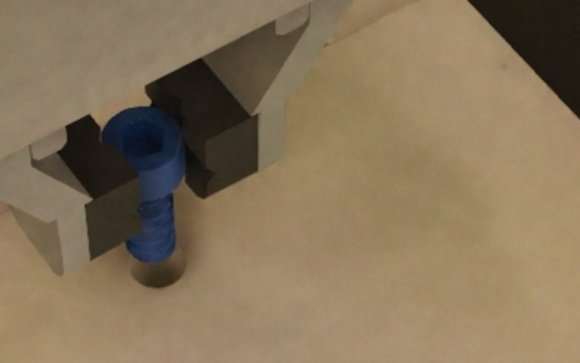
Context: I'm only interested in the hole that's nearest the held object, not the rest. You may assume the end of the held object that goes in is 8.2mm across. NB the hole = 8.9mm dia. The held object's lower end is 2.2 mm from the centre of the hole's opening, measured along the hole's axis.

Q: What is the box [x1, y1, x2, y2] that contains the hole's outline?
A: [129, 240, 185, 286]
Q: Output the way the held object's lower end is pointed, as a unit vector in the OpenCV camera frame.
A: [0.03, 0.57, 0.82]
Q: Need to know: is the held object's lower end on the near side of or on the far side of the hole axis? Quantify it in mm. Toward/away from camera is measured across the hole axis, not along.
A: Far side, 2.5 mm
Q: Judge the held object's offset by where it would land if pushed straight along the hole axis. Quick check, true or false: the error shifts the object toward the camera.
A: False
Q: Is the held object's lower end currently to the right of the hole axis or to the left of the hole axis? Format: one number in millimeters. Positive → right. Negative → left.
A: -0.8
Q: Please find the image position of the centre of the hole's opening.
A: [157, 263]
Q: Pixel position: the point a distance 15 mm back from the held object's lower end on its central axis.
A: [145, 188]
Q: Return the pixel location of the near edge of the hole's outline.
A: [158, 286]
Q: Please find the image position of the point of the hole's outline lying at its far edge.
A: [155, 240]
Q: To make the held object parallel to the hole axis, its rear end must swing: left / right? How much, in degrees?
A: Right, 1°
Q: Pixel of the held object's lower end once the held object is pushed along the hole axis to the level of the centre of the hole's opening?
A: [151, 250]
